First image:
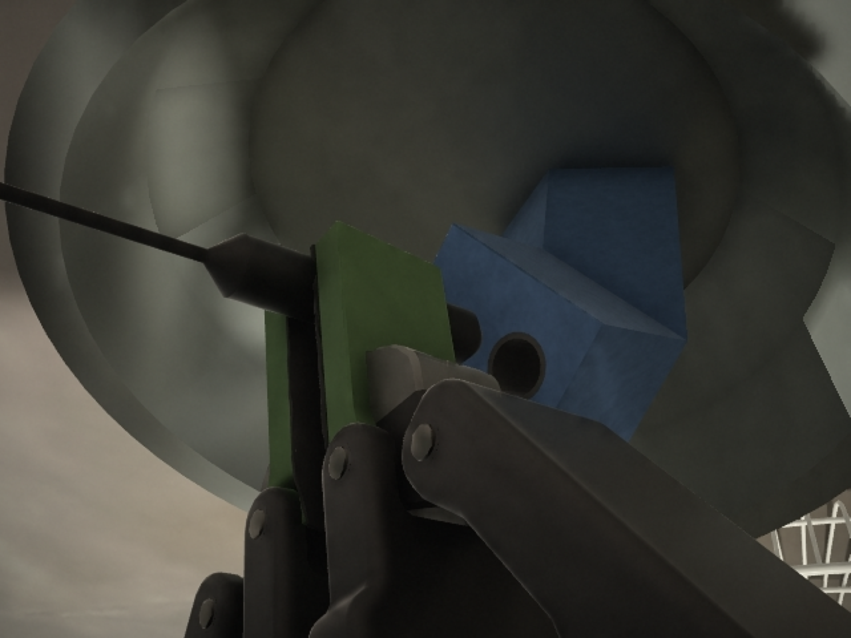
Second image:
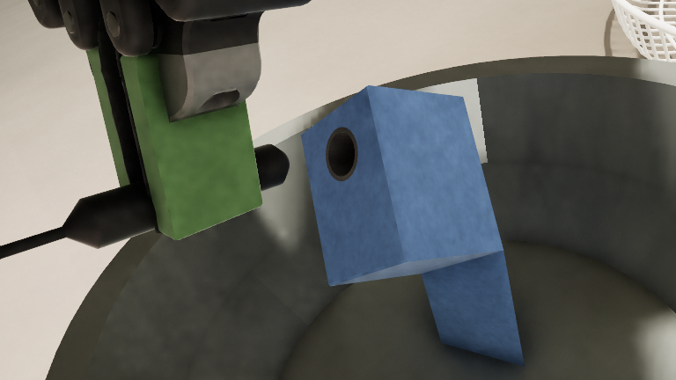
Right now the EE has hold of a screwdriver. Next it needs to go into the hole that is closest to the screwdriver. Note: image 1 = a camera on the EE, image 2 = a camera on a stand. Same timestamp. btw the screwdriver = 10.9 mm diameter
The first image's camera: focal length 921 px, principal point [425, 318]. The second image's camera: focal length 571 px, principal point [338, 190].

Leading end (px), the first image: [472, 341]
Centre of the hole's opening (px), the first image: [515, 367]
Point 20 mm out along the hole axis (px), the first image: [453, 360]
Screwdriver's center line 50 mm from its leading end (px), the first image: [234, 265]
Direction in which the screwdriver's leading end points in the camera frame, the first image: [0.80, 0.26, 0.55]
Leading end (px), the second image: [282, 161]
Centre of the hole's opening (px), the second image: [341, 154]
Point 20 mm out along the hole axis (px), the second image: [276, 152]
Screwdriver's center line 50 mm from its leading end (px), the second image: [89, 223]
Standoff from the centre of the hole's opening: 16 mm
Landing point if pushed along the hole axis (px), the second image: [333, 162]
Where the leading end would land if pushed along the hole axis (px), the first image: [521, 348]
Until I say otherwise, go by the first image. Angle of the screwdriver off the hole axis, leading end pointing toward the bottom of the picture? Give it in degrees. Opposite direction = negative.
8
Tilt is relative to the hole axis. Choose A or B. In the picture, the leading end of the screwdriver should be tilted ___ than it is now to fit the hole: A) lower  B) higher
B
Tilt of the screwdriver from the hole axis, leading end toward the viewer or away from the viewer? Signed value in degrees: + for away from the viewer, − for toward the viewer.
-14
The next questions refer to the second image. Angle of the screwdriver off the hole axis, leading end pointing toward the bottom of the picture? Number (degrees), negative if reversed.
-16
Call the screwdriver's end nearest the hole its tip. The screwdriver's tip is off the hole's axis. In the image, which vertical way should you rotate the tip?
Down
